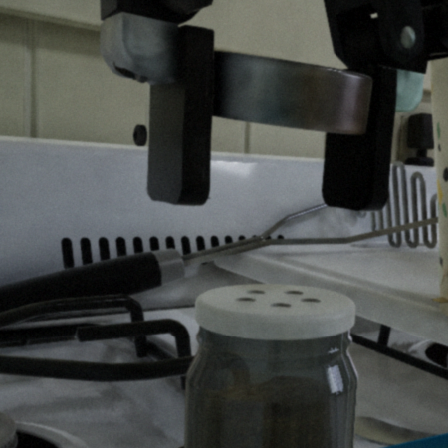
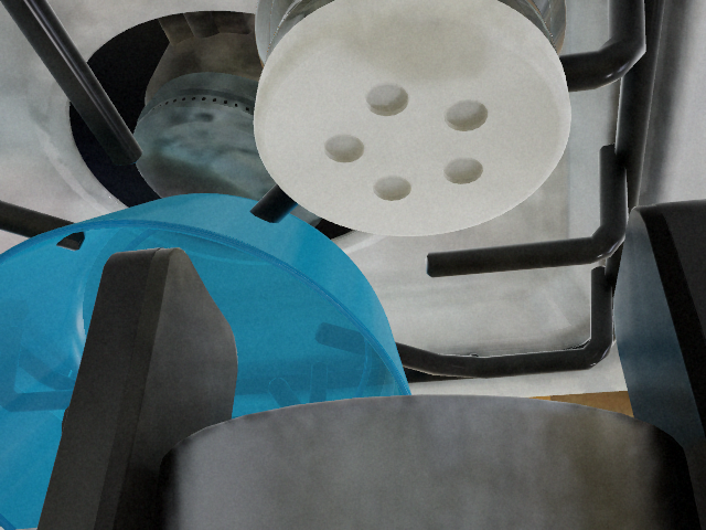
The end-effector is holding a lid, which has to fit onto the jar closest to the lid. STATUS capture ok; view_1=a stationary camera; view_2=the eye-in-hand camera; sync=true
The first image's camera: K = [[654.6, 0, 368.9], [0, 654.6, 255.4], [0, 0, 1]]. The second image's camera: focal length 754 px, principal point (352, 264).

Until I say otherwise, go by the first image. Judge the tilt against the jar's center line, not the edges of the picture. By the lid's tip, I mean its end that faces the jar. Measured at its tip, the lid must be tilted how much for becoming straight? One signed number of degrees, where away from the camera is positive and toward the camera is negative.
-5.6°
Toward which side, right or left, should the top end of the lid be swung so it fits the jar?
left
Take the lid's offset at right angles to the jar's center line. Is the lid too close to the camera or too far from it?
Too far
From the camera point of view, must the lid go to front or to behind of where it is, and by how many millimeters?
To front, 4 mm
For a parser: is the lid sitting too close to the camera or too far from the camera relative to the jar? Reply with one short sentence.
It is too far from the camera.
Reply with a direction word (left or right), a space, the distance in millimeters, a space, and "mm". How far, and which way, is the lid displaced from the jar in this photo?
left 2 mm
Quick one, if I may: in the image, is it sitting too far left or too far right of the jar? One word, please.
left
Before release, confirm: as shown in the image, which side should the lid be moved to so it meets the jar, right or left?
Right
